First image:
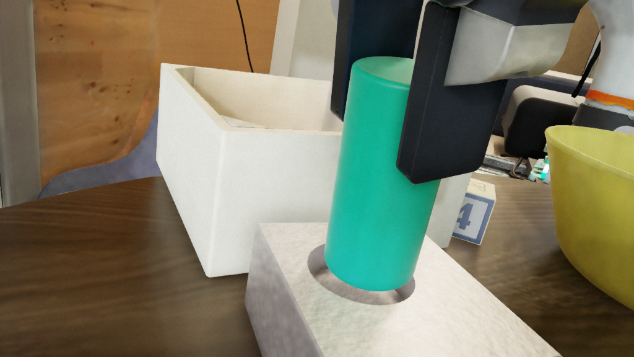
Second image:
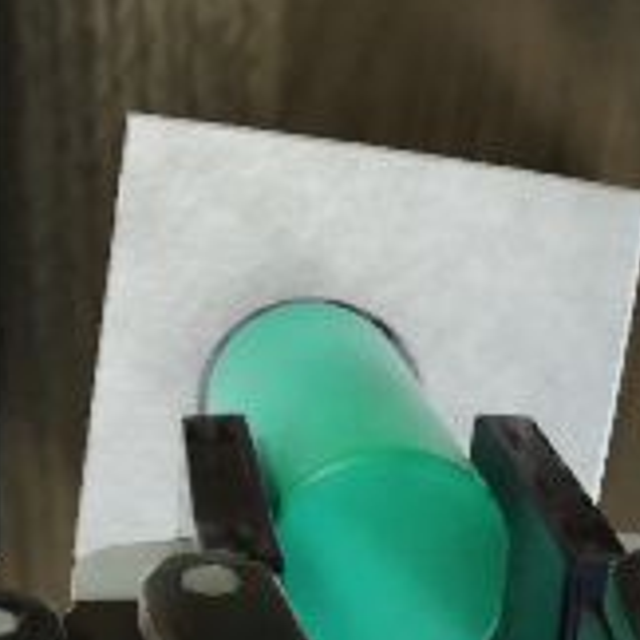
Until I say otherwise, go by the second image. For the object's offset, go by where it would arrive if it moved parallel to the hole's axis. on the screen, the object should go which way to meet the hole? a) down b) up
a
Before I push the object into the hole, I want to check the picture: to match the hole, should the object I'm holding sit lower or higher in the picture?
lower
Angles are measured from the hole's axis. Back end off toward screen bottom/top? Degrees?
Toward screen bottom, 7°
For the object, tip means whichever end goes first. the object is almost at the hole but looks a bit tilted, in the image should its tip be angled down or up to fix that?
its tip should be angled down.
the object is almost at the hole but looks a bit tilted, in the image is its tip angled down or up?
its tip is angled up.
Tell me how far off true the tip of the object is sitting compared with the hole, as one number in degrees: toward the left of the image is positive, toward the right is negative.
5°
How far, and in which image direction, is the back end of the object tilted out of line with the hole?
5° to the right
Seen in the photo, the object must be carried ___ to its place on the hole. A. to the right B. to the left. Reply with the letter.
A
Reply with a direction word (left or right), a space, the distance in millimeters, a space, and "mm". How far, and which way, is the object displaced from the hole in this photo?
left 0.8 mm
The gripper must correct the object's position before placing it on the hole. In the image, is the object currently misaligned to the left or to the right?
To the left
